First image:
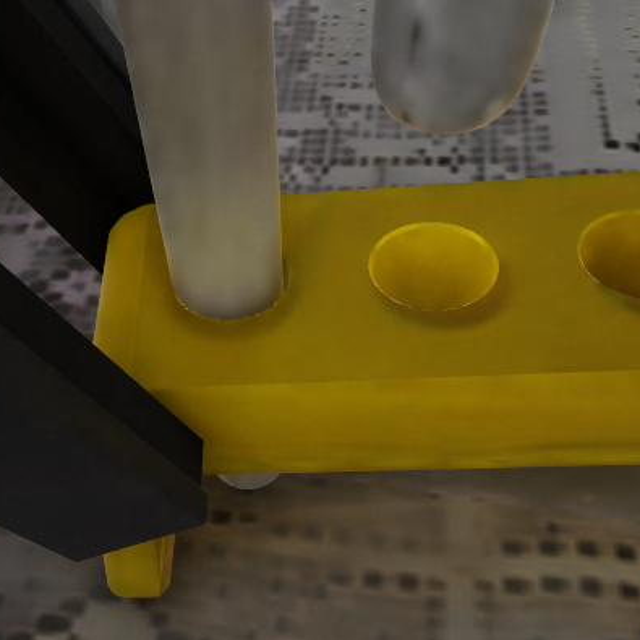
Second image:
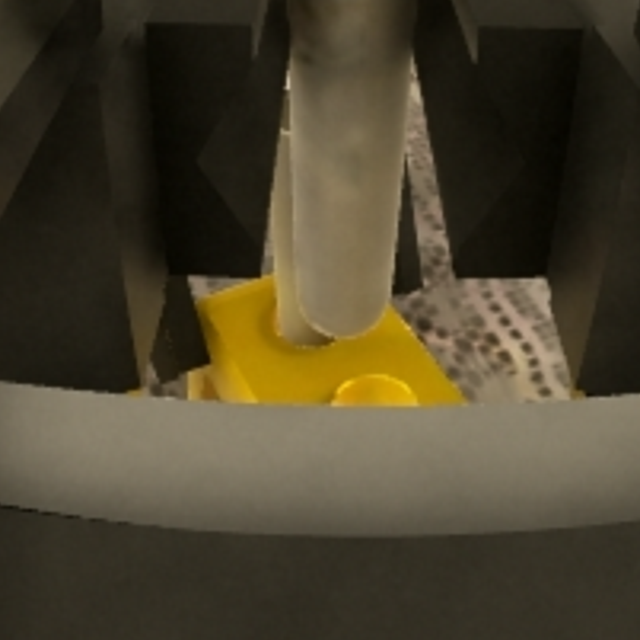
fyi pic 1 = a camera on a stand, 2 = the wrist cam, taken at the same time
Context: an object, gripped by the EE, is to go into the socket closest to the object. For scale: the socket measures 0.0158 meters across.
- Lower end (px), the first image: (440, 104)
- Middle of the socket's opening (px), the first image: (432, 264)
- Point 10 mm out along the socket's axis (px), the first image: (442, 204)
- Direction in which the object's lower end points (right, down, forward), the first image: [0.07, 0.54, 0.84]
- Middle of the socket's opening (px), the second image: (375, 408)
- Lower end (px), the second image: (342, 313)
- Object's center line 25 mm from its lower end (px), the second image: (346, 209)
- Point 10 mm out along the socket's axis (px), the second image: (377, 376)
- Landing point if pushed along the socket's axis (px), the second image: (340, 407)
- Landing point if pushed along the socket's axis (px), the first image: (412, 296)
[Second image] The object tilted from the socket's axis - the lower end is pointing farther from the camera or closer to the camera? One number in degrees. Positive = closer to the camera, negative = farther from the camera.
-3
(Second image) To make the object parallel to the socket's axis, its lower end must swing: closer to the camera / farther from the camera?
Closer
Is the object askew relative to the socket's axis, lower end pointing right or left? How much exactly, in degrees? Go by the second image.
1 deg left
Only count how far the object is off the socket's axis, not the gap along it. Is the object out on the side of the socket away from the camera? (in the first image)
No
